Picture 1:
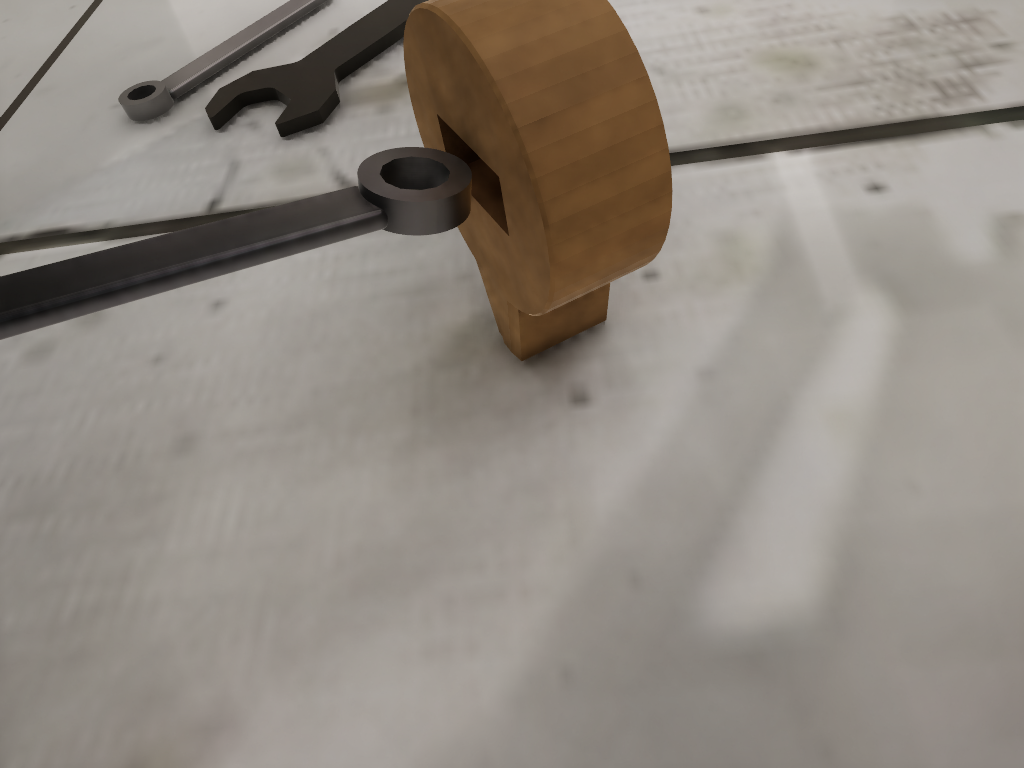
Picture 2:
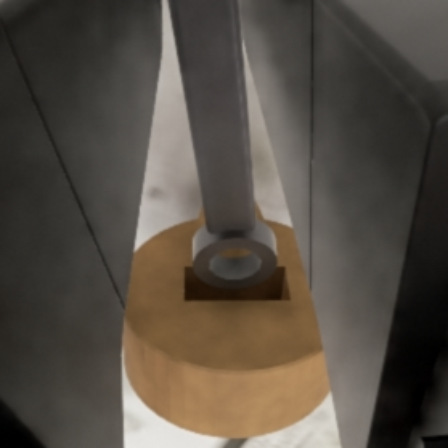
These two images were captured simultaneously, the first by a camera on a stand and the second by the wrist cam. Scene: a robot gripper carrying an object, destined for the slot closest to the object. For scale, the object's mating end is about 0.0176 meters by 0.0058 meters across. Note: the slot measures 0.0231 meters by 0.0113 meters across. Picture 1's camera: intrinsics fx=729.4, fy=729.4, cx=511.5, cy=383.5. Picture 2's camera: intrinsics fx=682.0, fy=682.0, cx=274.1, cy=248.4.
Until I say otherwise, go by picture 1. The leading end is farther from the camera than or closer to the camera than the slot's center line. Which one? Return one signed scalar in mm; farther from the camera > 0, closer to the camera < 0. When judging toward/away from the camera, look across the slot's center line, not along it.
+0.2
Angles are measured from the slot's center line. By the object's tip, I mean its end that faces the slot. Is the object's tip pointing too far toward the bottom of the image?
Yes
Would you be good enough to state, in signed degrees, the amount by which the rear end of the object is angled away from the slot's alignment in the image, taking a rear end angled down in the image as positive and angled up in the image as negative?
-6°
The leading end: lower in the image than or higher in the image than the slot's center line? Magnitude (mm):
0.2 mm higher
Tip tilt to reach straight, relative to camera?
14° toward the camera.
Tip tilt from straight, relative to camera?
14° away from the camera.
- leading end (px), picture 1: (462, 176)
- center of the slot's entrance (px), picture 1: (472, 173)
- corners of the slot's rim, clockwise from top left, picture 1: (436, 113), (499, 176), (509, 236), (450, 171)
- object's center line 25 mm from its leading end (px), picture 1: (320, 216)
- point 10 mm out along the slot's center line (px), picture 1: (417, 196)
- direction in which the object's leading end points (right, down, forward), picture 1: [0.81, -0.36, 0.46]
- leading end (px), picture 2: (237, 277)
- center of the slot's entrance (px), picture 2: (236, 283)
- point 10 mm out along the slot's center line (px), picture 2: (238, 248)
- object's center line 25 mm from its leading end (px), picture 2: (226, 202)
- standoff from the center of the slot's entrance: 1.7 mm
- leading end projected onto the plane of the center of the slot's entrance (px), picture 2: (237, 283)
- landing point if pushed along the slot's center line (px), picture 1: (471, 173)
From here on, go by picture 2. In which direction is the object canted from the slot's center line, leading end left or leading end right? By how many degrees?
7 degrees right
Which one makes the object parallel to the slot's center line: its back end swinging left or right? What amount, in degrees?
7 degrees right
